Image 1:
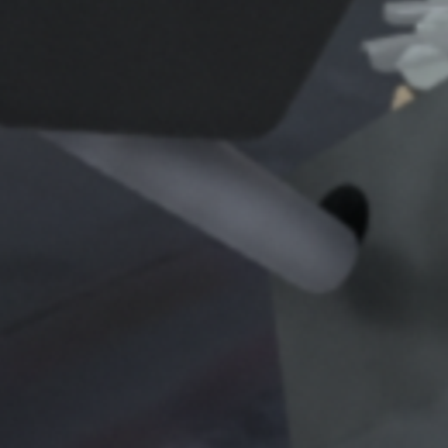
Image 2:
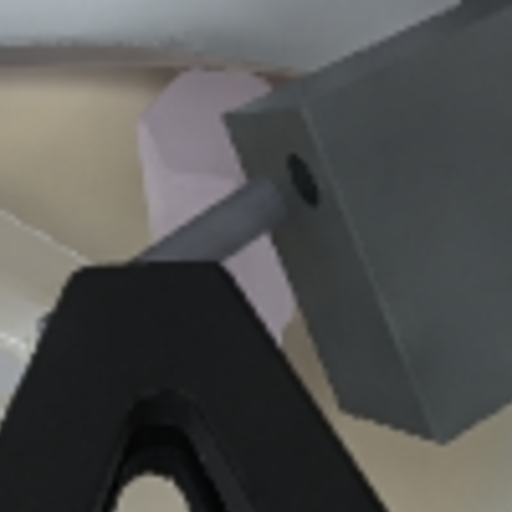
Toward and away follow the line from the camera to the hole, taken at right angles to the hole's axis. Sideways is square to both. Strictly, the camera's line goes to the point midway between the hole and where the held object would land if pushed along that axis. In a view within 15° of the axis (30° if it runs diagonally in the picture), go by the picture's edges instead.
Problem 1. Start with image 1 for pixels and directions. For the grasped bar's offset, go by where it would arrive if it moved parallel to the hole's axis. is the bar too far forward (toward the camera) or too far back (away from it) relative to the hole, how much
too far forward, 3.3 mm
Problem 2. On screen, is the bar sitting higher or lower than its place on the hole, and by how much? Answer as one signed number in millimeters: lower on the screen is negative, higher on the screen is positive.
-2.7 mm
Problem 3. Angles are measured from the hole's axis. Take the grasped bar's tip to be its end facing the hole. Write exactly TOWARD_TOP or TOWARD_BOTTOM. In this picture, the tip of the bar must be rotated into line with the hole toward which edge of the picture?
TOWARD_TOP
